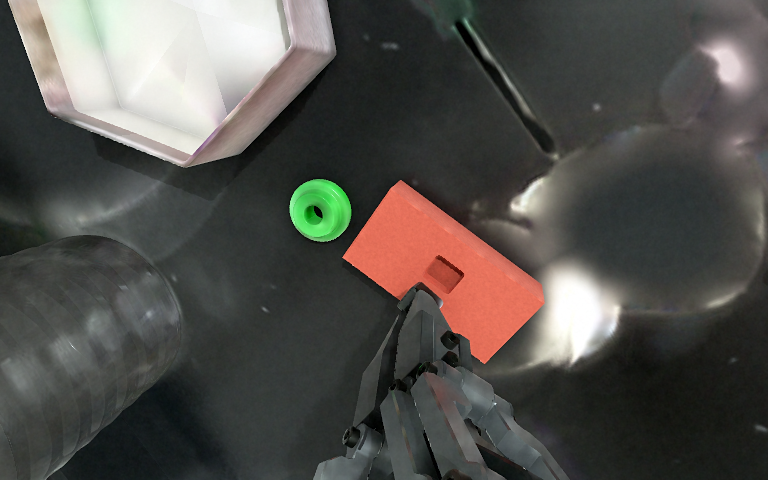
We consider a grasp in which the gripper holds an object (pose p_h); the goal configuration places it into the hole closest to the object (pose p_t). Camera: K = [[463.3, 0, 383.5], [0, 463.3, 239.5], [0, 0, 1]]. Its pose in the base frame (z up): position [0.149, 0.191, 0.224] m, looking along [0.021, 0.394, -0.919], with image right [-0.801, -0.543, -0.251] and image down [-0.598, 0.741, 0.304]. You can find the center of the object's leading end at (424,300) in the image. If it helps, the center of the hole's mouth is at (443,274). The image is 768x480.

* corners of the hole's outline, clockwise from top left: (438,253), (466,274), (447,295), (420,275)
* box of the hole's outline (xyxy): [420, 253, 466, 295]
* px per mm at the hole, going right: 2.2
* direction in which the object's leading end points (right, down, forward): [0.40, -0.17, 0.90]
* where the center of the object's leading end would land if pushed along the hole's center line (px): (434,277)
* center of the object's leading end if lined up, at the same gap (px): (435,297)
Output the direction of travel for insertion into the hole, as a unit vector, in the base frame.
[0.00, 0.00, -1.00]
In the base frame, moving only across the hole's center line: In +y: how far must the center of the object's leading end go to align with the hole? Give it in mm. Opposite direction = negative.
-3.8
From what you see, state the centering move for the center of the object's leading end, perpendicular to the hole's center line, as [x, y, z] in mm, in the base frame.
[-2.6, -3.8, 0.0]
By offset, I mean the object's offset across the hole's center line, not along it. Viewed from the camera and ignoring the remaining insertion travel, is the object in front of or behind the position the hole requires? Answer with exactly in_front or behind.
behind
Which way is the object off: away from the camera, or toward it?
away
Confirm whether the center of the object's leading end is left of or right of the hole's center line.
left
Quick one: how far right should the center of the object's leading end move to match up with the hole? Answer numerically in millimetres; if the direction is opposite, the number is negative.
3.6
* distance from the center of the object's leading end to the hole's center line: 4.6 mm
